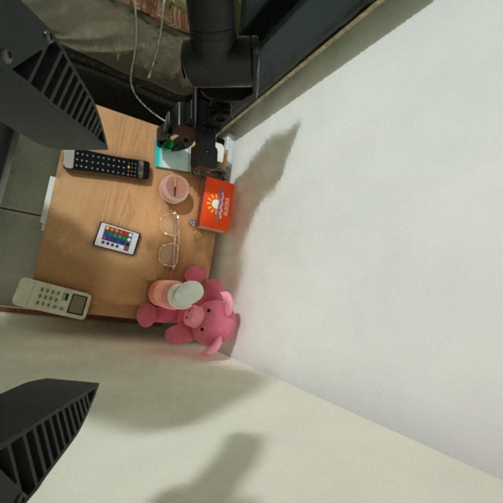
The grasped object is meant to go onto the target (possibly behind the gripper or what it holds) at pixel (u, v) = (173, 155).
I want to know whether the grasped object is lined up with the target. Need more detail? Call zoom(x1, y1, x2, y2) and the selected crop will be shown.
zoom(120, 80, 220, 180)
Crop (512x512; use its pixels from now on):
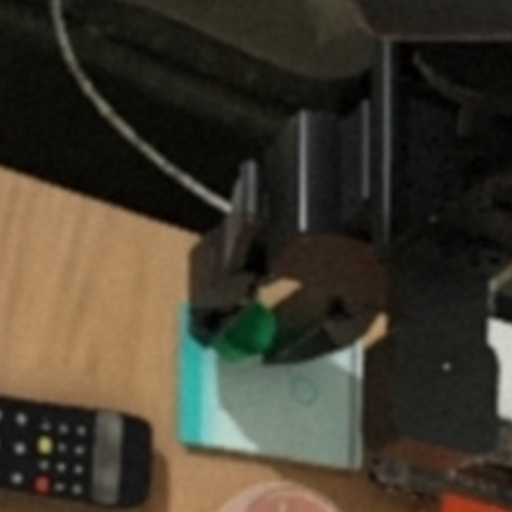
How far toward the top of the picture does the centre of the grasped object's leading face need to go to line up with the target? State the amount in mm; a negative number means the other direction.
-19.1
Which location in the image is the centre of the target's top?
(273, 385)
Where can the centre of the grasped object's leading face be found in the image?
(232, 333)
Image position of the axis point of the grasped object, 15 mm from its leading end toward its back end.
(246, 324)
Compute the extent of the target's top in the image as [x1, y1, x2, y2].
[178, 300, 363, 467]
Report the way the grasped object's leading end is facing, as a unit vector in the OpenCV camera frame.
[-0.61, 0.05, 0.79]
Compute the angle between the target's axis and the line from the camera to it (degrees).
24 degrees
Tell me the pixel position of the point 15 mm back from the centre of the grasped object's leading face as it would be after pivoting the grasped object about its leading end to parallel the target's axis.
(241, 323)
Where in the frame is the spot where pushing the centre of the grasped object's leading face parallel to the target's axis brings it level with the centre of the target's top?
(227, 339)
